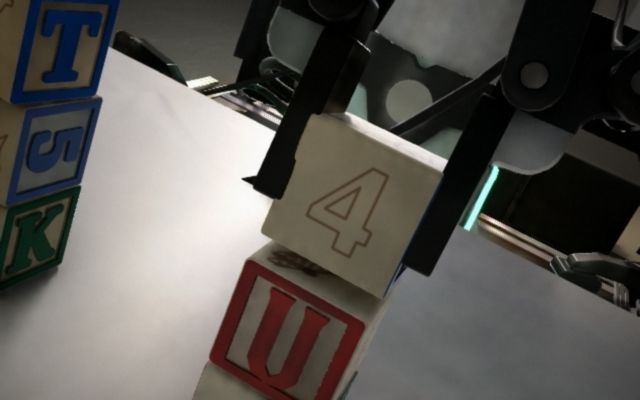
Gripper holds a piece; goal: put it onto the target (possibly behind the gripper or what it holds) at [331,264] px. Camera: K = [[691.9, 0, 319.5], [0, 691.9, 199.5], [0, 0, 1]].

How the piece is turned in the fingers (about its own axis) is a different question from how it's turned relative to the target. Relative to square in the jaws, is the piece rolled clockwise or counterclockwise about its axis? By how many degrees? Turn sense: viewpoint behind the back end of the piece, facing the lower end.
Clockwise, 2 degrees
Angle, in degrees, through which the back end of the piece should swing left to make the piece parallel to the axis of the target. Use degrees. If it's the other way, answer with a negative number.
1
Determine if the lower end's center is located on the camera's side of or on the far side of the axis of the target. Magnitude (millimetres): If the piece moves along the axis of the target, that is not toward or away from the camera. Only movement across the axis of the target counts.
Camera's side, 0.2 mm
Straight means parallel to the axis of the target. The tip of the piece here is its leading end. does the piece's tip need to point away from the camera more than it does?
yes
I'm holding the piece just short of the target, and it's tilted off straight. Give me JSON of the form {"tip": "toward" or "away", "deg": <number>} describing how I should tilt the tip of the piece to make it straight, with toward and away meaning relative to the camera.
{"tip": "away", "deg": 9}
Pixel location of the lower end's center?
(337, 255)
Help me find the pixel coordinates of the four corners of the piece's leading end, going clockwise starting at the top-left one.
(257, 234), (300, 217), (406, 273), (381, 302)
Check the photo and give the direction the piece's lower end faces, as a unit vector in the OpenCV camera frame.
[-0.40, 0.89, 0.23]
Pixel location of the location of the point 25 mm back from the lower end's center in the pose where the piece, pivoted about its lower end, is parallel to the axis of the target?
(379, 158)
